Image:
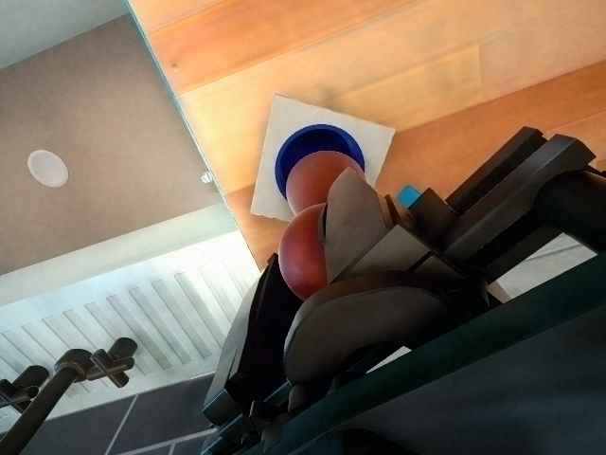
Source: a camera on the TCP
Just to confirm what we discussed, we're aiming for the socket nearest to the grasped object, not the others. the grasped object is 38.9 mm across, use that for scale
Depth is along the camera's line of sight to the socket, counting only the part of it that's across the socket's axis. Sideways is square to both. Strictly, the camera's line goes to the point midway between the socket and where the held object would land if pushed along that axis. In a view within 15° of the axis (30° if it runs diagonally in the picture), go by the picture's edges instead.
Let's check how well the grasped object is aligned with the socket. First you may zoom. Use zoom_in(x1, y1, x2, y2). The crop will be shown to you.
zoom_in(220, 90, 430, 300)
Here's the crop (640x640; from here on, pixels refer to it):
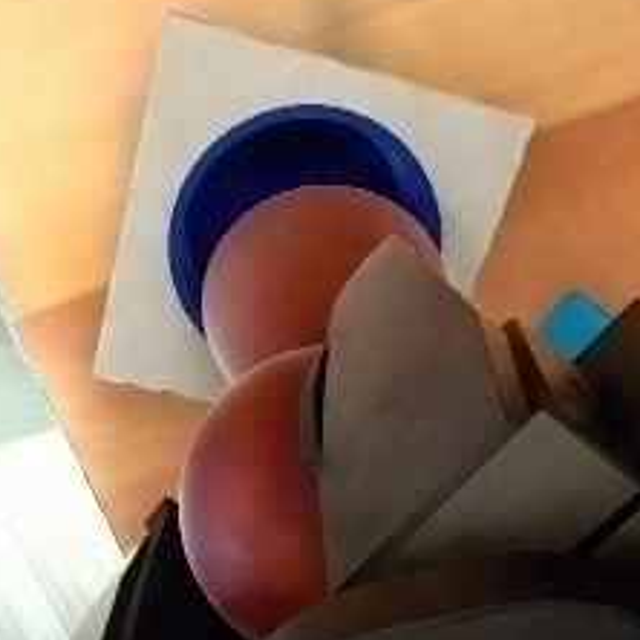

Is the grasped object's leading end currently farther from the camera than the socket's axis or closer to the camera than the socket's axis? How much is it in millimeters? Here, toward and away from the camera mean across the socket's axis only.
farther, 7.1 mm

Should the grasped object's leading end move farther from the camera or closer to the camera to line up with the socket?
closer

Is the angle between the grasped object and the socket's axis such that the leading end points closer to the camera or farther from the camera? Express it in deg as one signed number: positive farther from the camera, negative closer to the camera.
-2

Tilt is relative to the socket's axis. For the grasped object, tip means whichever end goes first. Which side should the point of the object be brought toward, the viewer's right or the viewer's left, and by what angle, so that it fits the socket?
The viewer's left, 7°

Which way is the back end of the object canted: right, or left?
It's canted left.
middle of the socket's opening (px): (305, 250)
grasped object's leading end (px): (324, 306)
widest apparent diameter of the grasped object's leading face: 245 px
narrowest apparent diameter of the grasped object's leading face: 230 px
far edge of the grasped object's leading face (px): (366, 407)
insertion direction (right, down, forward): [-0.04, -0.41, 0.91]
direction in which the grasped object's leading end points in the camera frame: [0.06, -0.48, 0.88]

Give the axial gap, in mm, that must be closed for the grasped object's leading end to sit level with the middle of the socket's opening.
Can't tell exactly when looking along the axis: roughly 0 to 14 mm. A side view would help.
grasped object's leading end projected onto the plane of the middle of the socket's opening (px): (317, 290)
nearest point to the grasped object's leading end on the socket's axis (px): (311, 264)
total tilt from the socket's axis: 7 degrees
